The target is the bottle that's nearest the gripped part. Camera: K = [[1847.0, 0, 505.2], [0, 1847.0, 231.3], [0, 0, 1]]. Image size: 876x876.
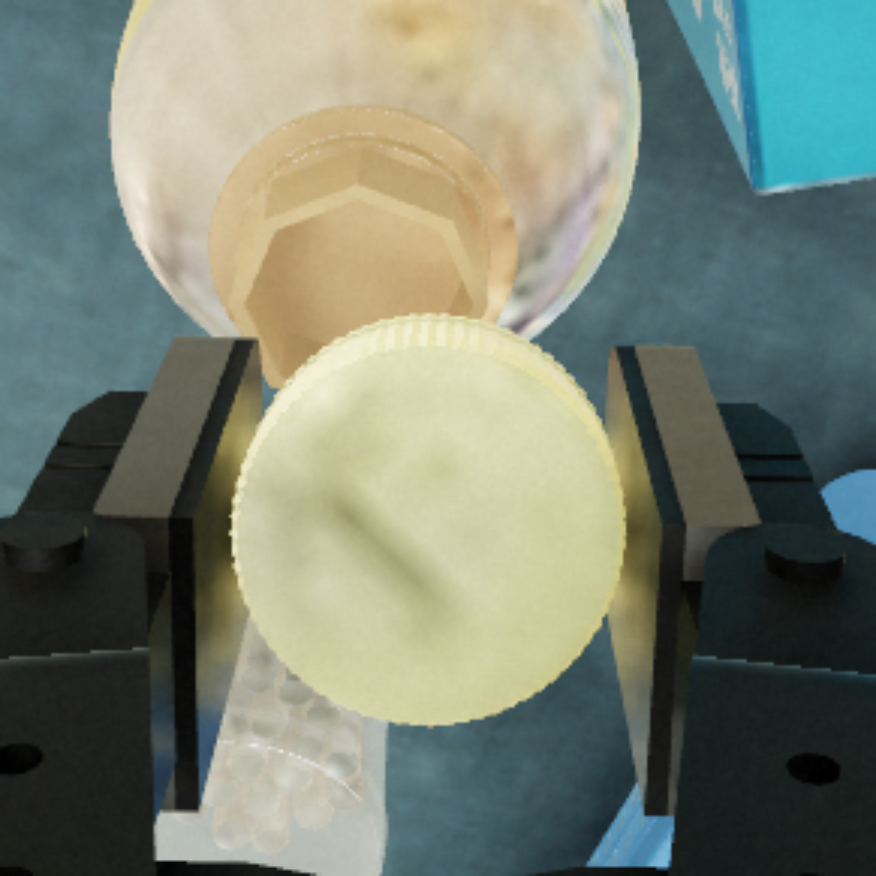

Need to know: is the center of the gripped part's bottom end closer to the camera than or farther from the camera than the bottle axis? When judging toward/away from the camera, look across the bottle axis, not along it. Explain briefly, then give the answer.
Leading end at (431, 498), bottle at (359, 305)
Gap along the axis ≈ 32.1 mm
Pushed straight on, it lands at (428, 322)
Its miss has a component of 15.7 px farther from the camera
Scale that way ≈ 9.23 px/mm
Offset = 15.7 / 9.23 = 1.7 mm
Answer: farther

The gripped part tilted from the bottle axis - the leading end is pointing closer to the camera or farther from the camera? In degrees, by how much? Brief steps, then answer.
Leading end at (431, 498)
10 mm back along its center line: (431, 525)
If it were straight, that would be at (432, 567)
The difference has a component of 37.6 px closer to the camera
At about 11.09 px/mm, that's 37.6 / 11.09 = 3.4 mm
Its rear end leans asin(3.4 / 10) = 20° that way, so its leading end points farther from the camera
Answer: 20° farther

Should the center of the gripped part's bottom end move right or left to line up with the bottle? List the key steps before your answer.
Leading end at (431, 498), bottle at (359, 305)
Gap along the axis ≈ 32.1 mm
Pushed straight on, it lands at (428, 322)
Its miss has a component of 69.5 px right
Scale that way ≈ 10.3 px/mm
Offset = 69.5 / 10.3 = 6.7 mm
Answer: left
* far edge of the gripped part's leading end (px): (426, 680)
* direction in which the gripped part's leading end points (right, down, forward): [-0.04, -0.07, 1.00]
